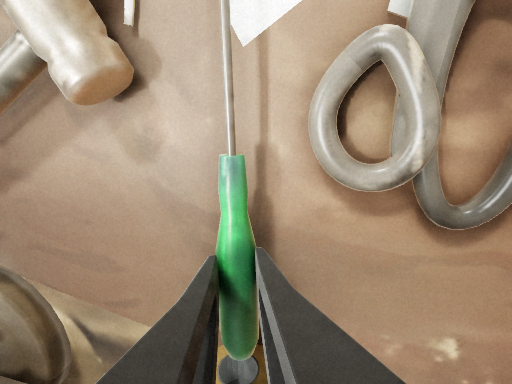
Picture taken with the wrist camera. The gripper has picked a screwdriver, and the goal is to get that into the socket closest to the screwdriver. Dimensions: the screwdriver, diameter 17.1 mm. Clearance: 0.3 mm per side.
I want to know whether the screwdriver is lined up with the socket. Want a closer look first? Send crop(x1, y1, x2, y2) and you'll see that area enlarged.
crop(140, 194, 330, 384)
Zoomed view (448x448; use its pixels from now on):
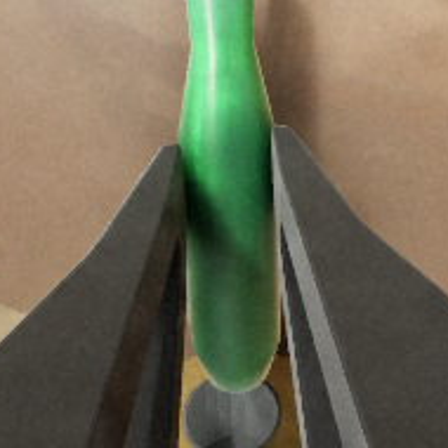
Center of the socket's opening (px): [231, 412]
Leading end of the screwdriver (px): [237, 369]
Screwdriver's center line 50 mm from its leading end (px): [227, 140]
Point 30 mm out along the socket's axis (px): [224, 284]
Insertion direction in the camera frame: [0.02, 0.96, 0.28]
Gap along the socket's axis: 7.9 mm
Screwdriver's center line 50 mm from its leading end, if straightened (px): [226, 140]
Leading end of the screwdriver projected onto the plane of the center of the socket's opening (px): [239, 401]
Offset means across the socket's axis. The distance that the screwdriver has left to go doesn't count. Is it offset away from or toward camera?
Away
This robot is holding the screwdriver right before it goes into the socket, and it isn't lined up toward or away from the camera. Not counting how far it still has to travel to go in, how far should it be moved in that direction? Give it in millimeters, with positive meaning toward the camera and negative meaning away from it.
+2.4 mm
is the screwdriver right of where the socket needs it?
yes
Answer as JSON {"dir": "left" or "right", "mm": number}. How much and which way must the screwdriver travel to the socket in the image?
{"dir": "left", "mm": 1.6}
